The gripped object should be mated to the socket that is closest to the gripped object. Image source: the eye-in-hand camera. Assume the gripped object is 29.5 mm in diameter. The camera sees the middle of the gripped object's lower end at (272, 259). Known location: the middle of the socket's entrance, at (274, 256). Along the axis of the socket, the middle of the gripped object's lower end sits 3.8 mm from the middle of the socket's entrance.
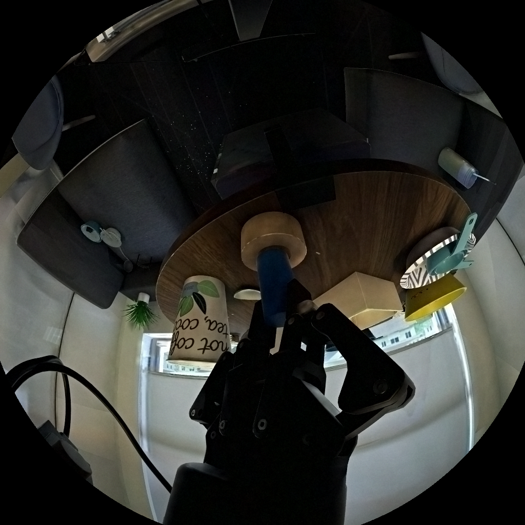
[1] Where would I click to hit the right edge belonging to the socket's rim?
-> (291, 254)
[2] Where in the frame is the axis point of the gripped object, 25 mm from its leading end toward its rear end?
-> (276, 282)
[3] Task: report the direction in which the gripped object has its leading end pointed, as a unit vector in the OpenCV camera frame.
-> [-0.12, -0.75, 0.65]
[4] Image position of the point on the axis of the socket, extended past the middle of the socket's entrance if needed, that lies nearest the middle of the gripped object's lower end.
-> (274, 259)
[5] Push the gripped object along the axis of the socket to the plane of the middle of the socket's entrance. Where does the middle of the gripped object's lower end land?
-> (271, 256)
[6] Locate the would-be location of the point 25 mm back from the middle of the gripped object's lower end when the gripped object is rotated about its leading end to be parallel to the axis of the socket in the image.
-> (274, 284)
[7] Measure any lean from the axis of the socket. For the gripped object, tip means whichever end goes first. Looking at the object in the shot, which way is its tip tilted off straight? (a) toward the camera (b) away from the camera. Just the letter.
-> b
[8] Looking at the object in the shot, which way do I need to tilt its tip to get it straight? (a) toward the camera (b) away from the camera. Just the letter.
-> a
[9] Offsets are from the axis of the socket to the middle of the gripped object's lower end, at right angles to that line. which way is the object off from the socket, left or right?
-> left
